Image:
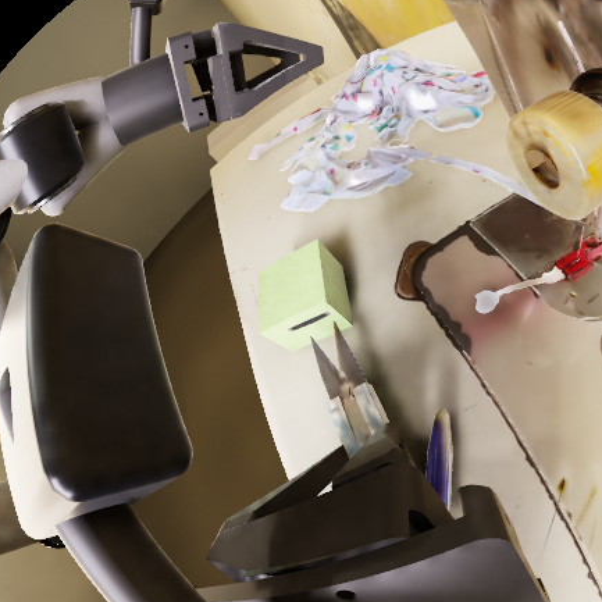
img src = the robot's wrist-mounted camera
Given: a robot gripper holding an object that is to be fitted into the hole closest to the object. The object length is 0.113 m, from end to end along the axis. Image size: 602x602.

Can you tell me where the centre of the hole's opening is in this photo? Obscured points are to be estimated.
(308, 322)

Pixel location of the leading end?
(321, 327)

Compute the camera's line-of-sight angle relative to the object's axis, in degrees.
61

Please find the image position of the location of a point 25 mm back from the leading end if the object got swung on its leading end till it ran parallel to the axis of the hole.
(327, 368)

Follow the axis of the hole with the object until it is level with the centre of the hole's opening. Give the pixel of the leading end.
(320, 317)

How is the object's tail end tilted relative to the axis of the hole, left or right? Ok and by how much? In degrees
13° right

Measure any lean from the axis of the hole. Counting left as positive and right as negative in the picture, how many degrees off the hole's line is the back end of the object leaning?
-13°

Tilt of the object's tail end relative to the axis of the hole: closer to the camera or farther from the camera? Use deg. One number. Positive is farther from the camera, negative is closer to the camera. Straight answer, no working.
2

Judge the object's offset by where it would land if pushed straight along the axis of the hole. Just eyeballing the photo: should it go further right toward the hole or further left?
It should go further left.

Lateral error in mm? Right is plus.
6.9 mm
